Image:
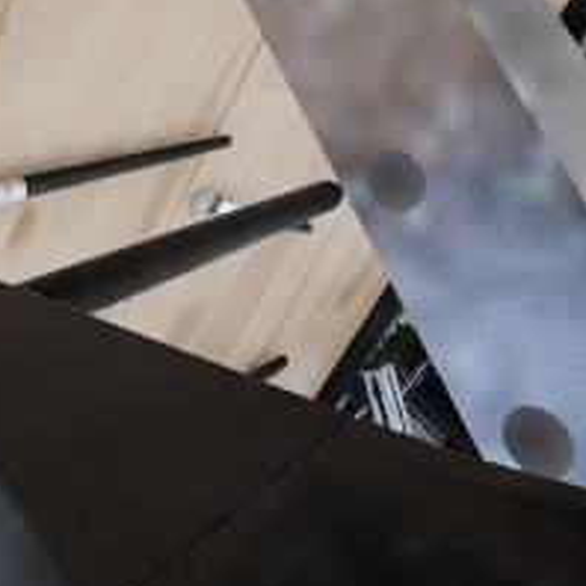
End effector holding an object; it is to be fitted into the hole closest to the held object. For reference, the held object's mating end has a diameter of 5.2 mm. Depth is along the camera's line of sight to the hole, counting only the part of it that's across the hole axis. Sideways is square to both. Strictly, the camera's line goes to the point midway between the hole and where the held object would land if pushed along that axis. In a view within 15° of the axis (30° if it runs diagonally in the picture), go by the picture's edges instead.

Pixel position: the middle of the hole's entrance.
(395, 181)

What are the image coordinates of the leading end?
(335, 191)

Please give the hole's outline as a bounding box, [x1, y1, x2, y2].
[367, 149, 425, 213]

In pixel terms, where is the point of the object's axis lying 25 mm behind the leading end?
(245, 227)

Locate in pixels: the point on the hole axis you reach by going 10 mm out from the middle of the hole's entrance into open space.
(365, 192)

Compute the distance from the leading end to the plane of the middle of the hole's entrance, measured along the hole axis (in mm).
3

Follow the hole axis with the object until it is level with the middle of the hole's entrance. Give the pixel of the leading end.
(344, 188)

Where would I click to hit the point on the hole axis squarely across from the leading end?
(386, 184)

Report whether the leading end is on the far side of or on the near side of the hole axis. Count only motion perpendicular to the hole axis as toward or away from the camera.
Far side

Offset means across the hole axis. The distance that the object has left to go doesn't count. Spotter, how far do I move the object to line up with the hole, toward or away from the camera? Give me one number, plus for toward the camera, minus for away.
+9 mm

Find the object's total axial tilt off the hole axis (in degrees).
1.1
